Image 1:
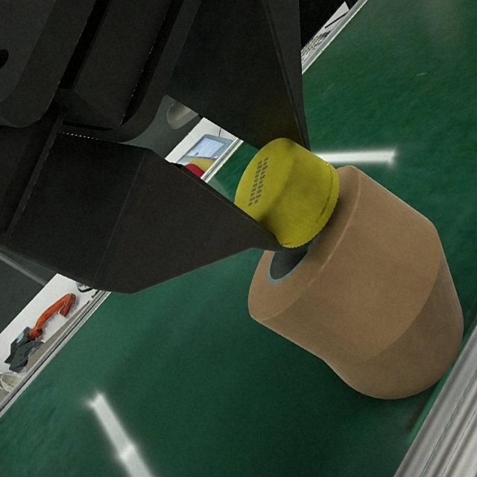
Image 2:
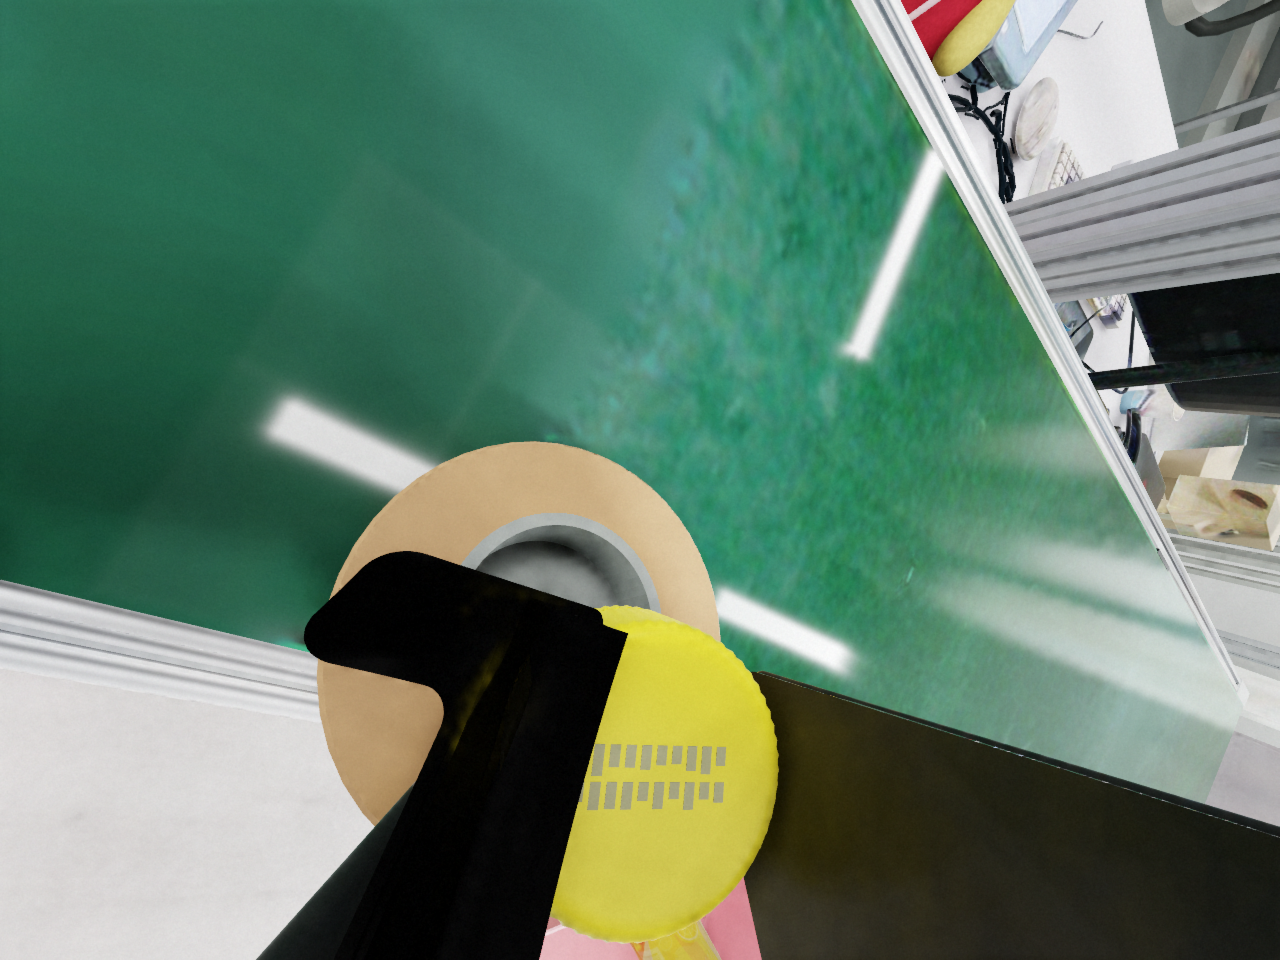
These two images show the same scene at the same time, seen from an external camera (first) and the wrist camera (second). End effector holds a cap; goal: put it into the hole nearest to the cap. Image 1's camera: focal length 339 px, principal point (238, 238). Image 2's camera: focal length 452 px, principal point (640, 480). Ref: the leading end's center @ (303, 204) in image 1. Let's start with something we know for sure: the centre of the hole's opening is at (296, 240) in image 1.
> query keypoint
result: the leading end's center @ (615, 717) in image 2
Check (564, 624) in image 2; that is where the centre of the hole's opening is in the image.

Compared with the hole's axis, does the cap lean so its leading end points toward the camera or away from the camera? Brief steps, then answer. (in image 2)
Leading end at (615, 717)
10 mm back along its center line: (632, 743)
If it were straight, that would be at (651, 723)
The difference has a component of 17.7 px toward the camera
At about 6.87 px/mm, that's 17.7 / 6.87 = 2.6 mm
Its tail end leans asin(2.6 / 10) = 15° that way, so its leading end points away from the camera
Final answer: away
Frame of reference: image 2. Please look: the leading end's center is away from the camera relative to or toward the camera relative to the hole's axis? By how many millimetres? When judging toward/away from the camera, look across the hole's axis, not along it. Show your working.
Image 2: leading end at (615, 717), hole at (564, 624)
Image 1: leading end at (303, 204), hole at (296, 240)
Let g be the gap along the axis, d the offset away from image 2's camera, and s the offset downward in image 2
s ≈ 13.4 mm
In image 2 it looks 4.8 mm out along the axis: 0.37 g + 0.9 d - 0.21 s = 4.8
In image 1 it looks 4.5 mm out along the axis: 0.95 g + 0.16 d - 0.26 s = 4.5
Solving: g = 7.5 mm, d = 5.4 mm
Final answer: away, 5.4 mm
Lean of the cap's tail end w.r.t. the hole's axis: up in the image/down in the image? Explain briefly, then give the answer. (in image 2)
Leading end at (615, 717)
10 mm back along its center line: (632, 743)
If it were straight, that would be at (651, 723)
The difference has a component of 18.2 px down in the image
At about 9.02 px/mm, that's 18.2 / 9.02 = 2.0 mm
Its tail end leans asin(2.0 / 10) = 12° that way, so its leading end points up in the image
Final answer: down
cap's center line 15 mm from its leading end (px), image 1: (269, 186)
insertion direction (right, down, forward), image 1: [0.84, 0.52, 0.17]
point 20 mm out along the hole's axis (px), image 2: (622, 611)
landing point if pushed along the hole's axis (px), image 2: (593, 714)
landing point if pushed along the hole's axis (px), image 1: (321, 216)
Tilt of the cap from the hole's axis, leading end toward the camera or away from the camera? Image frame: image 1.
away
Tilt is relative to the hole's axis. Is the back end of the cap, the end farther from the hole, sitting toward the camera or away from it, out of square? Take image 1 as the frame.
Toward the camera
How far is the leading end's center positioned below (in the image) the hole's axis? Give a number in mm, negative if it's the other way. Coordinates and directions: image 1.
-12.0
